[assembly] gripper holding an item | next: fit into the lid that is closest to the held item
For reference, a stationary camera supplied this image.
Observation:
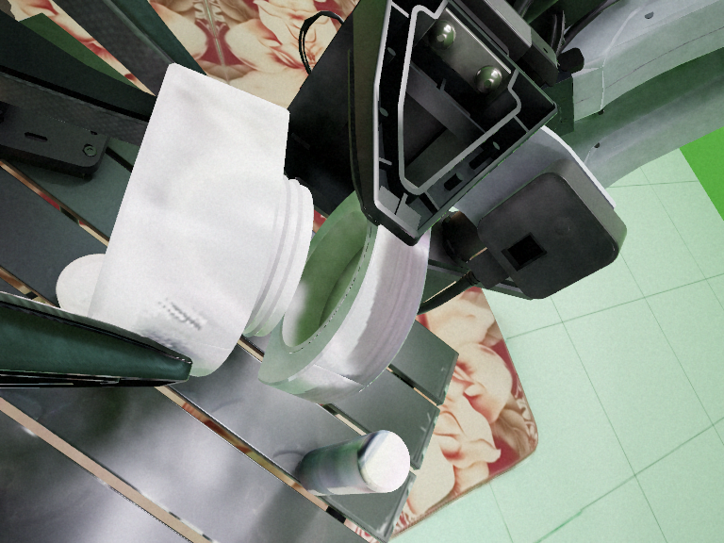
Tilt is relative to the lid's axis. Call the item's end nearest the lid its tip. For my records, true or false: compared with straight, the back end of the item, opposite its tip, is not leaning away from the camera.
True
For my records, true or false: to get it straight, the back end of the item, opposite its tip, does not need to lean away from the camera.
False
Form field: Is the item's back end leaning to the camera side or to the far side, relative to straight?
The back end leans 5° to the camera side.
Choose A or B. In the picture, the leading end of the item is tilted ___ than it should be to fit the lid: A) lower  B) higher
B
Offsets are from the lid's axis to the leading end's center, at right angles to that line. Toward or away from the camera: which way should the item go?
Away from the camera
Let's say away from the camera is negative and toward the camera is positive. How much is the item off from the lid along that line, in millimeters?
+5.4 mm
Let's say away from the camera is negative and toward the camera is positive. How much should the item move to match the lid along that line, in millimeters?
-5.4 mm
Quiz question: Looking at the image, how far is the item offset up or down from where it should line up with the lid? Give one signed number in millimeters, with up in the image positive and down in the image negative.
-1.5 mm
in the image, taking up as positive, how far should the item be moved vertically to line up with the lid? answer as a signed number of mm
+1.5 mm
